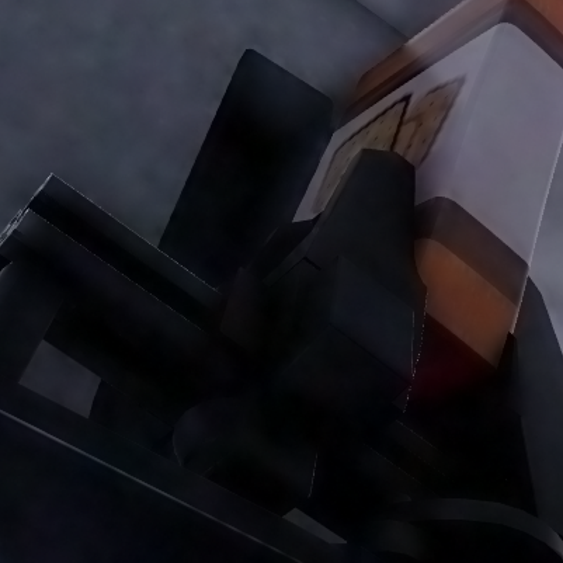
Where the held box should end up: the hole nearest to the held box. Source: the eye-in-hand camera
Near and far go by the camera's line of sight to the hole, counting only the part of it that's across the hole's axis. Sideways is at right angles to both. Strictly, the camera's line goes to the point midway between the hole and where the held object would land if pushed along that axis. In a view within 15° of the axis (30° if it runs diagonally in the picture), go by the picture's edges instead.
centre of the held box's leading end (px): (329, 236)
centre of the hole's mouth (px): (230, 237)
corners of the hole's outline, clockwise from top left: (244, 41), (336, 102), (211, 492), (78, 428)
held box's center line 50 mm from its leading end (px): (522, 129)
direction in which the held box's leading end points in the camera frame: [-0.55, 0.41, 0.73]
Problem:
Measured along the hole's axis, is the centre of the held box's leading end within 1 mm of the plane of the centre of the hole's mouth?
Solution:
yes
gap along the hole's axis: 0.6 mm
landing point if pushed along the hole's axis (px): (327, 237)
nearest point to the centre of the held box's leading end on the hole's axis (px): (232, 236)
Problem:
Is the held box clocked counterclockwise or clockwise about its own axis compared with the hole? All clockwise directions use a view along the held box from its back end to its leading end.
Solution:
clockwise
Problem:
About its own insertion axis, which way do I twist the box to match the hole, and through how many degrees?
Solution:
Counterclockwise, through 6 degrees.
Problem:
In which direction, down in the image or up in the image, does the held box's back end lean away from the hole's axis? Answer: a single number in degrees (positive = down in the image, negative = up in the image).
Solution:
0
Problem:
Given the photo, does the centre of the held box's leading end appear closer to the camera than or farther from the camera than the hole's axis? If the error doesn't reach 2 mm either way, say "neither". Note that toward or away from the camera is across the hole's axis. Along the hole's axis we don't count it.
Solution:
farther
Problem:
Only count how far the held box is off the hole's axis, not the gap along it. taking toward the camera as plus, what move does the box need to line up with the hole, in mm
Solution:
+18.6 mm
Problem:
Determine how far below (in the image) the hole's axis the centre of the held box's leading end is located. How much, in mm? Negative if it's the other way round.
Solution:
+9.0
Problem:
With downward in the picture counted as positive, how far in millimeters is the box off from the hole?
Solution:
+9.0 mm
